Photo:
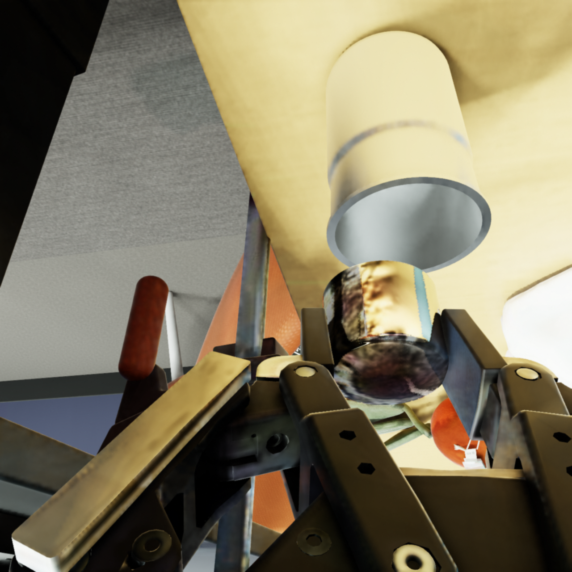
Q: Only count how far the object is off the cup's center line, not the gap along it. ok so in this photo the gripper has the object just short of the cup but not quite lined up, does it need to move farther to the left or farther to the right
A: farther to the right
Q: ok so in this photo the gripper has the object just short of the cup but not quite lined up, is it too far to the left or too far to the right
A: too far to the left
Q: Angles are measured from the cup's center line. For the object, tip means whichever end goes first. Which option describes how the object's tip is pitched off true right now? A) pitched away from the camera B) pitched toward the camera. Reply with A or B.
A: A
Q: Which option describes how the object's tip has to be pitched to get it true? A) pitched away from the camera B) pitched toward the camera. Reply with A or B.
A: B
